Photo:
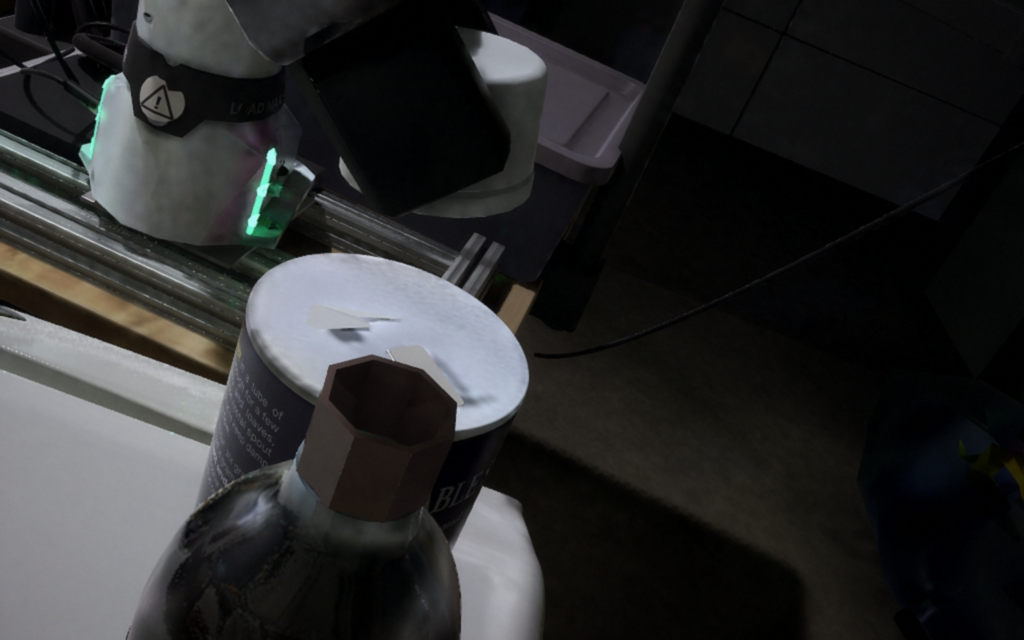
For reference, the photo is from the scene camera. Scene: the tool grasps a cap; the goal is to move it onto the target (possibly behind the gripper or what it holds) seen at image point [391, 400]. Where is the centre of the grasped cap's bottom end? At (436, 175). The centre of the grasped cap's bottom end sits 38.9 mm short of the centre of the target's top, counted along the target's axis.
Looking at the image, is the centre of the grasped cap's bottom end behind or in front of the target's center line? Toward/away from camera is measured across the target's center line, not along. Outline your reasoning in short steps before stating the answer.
Lower end at (436, 175), target at (391, 400)
Gap along the axis ≈ 38.9 mm
Pushed straight on, it lands at (369, 363)
Its miss has a component of 27.7 px away from the viewer
Scale that way ≈ 3.31 px/mm
Offset = 27.7 / 3.31 = 8.4 mm
=> behind
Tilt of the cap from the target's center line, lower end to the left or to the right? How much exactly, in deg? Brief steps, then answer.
Lower end at (436, 175)
10 mm back along its center line: (443, 116)
If it were straight, that would be at (456, 119)
The difference has a component of 13.1 px to the left
At about 6.48 px/mm, that's 13.1 / 6.48 = 2.0 mm
Its tail end leans asin(2.0 / 10) = 12° that way, so its lower end points to the right
=> right, 12 deg
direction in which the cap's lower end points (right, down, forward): [-0.15, 0.84, 0.51]
